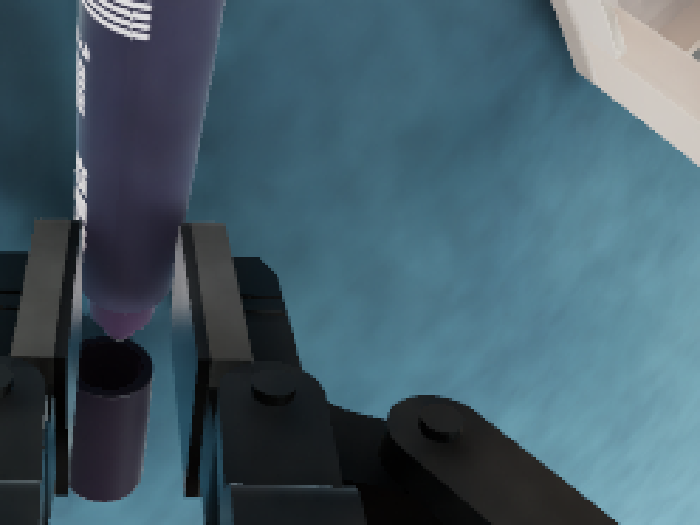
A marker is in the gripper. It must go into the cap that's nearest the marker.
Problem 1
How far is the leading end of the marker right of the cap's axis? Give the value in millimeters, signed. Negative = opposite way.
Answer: 2
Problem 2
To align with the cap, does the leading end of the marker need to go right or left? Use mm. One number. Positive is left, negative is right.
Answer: 2
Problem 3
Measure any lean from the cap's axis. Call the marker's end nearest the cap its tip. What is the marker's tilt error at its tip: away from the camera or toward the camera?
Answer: The tip is off by 22° away from the camera.
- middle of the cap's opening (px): [108, 364]
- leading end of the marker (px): [118, 337]
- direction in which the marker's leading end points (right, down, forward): [-0.04, 0.45, 0.89]
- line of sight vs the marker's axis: 26°
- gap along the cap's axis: 8 mm
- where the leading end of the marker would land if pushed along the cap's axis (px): [116, 366]
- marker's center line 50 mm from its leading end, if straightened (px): [134, 100]
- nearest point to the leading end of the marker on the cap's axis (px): [110, 335]
